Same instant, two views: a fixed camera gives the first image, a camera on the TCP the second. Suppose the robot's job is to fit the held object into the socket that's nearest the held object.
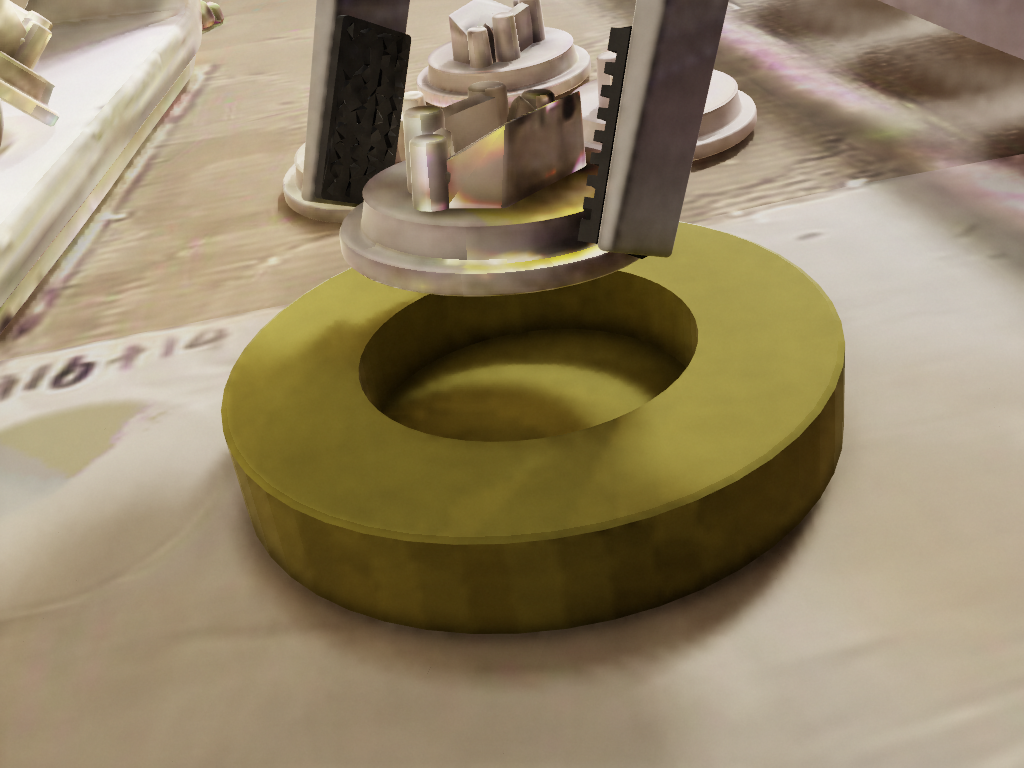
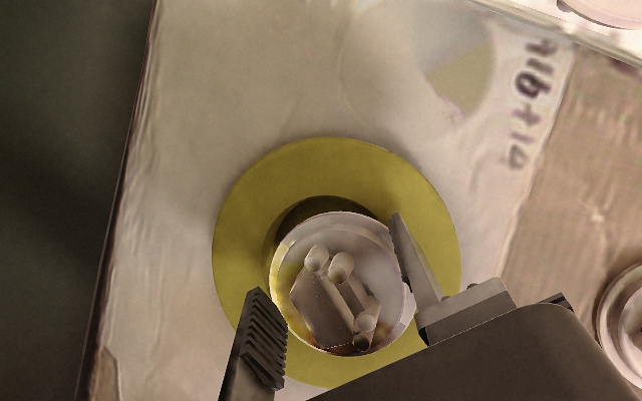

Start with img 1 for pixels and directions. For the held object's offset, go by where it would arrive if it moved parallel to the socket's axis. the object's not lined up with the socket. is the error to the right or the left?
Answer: to the left

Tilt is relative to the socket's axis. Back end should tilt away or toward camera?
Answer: toward

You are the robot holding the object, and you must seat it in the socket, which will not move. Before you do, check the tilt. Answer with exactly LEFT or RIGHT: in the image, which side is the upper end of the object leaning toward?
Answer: RIGHT

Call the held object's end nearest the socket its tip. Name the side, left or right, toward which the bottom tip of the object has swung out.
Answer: left

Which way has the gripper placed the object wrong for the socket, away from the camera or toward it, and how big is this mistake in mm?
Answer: Away from the camera, 12.5 mm.

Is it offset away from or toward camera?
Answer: Away

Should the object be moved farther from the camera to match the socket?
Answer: No
